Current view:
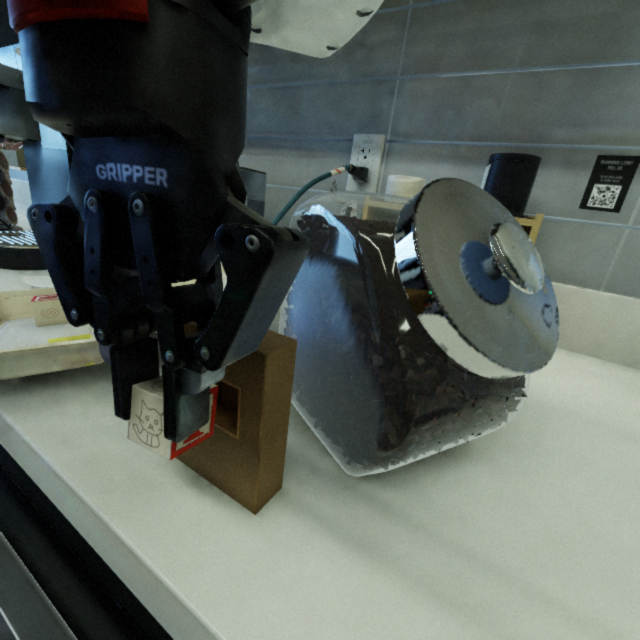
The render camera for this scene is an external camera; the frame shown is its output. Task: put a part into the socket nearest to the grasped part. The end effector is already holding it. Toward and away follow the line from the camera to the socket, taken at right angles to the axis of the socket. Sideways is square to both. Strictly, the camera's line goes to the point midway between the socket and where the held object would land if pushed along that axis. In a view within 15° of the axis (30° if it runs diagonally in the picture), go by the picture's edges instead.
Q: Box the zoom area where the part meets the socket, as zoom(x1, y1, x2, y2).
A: zoom(110, 300, 260, 450)
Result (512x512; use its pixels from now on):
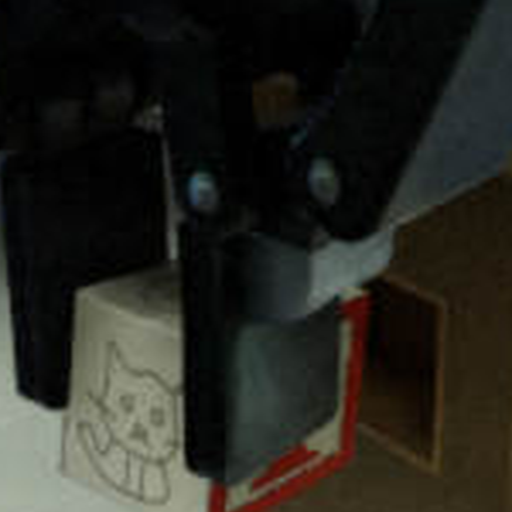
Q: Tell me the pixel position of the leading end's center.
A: (291,348)
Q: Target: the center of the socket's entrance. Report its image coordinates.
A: (369,351)
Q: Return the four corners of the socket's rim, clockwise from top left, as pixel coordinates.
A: (306,238), (439,306), (432,465), (306,390)
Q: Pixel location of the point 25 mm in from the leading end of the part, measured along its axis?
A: (163,404)
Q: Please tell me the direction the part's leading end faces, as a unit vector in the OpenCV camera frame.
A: [0.40, -0.10, 0.91]
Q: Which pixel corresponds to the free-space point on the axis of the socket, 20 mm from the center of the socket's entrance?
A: (269,406)
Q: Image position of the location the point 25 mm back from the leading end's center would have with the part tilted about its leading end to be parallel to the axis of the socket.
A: (149,422)
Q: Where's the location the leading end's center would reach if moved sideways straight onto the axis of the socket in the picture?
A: (319,378)
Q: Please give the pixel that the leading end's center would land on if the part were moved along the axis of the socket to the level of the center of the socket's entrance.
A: (341,323)
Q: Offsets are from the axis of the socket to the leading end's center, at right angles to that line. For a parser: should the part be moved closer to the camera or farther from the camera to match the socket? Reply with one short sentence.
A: It should be moved closer to the camera.
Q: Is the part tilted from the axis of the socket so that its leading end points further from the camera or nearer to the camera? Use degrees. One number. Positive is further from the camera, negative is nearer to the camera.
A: 11
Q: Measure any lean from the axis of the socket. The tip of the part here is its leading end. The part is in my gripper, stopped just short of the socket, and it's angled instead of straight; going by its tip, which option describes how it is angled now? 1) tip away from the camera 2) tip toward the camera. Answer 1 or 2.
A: 1
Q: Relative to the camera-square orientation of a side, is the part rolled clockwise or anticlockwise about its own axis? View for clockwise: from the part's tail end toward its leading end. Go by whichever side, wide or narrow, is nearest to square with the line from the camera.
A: clockwise
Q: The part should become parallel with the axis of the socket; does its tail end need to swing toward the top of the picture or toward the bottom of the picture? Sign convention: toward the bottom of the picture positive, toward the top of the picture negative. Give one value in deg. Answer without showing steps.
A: 3
